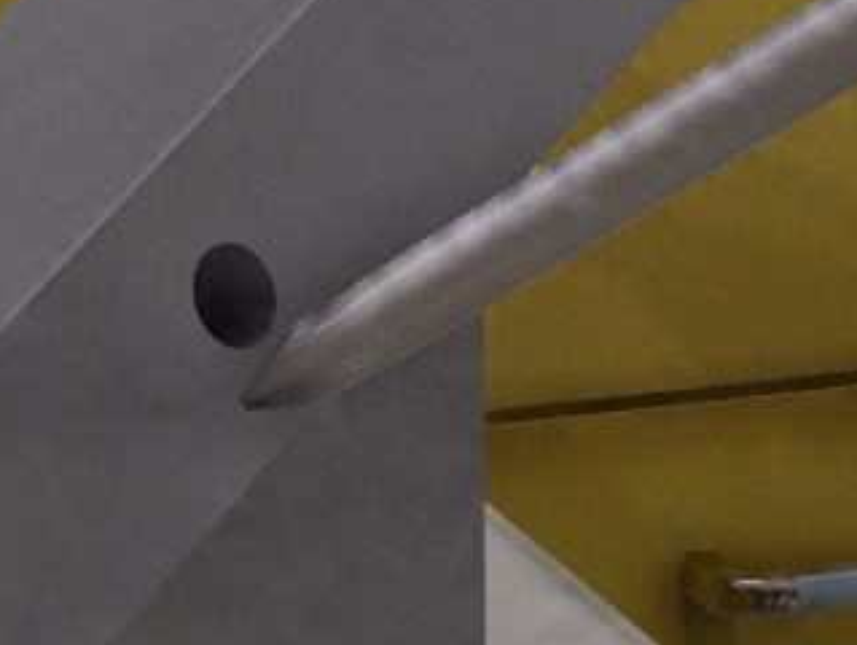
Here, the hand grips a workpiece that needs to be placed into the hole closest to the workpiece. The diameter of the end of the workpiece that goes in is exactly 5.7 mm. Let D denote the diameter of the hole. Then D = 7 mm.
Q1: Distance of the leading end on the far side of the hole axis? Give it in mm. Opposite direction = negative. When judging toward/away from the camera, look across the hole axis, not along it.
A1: -3.8

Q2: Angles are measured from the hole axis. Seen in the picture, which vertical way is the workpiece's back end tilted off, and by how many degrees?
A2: Up, 15°

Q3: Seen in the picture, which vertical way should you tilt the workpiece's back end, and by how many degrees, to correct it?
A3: Down, 15°

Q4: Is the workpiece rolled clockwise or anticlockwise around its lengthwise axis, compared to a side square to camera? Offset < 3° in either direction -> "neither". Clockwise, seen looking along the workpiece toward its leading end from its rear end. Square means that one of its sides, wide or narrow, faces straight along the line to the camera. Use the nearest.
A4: Anticlockwise

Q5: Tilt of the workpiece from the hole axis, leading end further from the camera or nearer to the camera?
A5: Nearer

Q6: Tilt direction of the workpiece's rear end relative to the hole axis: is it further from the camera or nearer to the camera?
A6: Further

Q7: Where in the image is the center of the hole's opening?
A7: (234, 295)

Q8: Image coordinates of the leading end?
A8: (244, 402)

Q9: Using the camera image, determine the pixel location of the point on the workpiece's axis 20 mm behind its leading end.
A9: (479, 258)

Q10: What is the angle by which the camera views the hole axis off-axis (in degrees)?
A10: 41

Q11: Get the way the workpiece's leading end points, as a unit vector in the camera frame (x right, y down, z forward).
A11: [-0.72, 0.50, 0.48]

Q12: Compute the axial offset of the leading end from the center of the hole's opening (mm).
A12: 2.7

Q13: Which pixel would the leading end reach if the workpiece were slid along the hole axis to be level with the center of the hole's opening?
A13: (217, 409)

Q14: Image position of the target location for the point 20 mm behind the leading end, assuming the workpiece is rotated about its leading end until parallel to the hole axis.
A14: (448, 352)
